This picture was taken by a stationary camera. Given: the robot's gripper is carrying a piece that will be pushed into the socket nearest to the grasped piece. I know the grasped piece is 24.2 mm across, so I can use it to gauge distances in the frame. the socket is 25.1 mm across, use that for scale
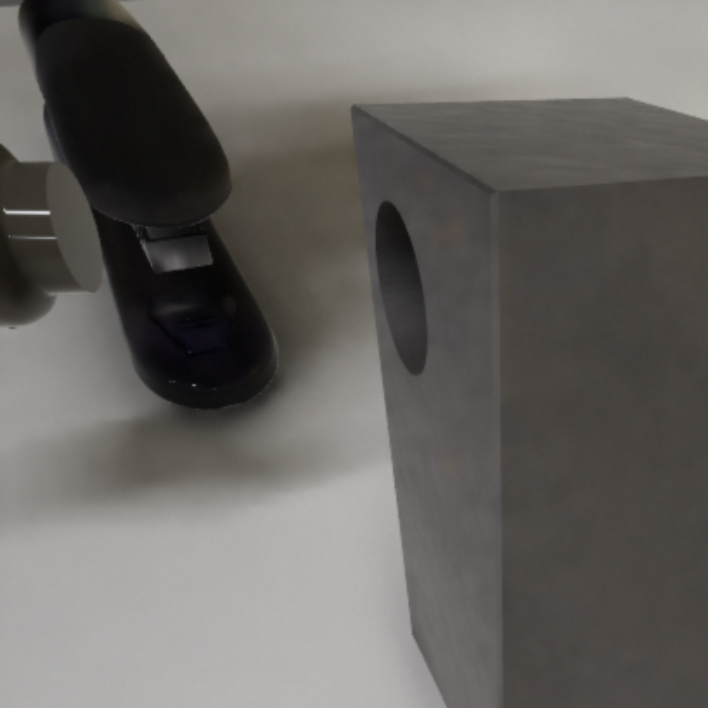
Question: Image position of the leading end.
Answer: (76, 229)
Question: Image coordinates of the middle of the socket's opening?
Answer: (400, 292)
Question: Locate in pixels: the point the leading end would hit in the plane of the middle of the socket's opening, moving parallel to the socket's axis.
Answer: (373, 206)
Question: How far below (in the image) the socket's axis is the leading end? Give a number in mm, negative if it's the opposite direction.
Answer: -12.3
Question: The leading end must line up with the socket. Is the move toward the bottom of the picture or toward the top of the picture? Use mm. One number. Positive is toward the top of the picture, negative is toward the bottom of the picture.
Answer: -12.3
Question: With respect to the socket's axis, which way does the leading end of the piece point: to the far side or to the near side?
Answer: near side
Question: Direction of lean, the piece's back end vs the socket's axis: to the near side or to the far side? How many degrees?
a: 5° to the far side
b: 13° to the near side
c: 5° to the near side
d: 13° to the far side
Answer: d
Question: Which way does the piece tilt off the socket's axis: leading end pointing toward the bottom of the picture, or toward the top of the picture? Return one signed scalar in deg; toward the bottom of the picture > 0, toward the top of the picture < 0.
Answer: 3
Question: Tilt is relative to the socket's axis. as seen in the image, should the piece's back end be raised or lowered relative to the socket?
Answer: it should be lowered.
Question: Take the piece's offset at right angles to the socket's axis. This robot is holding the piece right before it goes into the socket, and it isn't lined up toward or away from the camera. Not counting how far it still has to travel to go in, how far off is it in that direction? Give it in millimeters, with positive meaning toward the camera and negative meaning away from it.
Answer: -7.8 mm
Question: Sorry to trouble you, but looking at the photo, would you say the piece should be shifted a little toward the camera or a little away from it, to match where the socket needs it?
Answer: toward
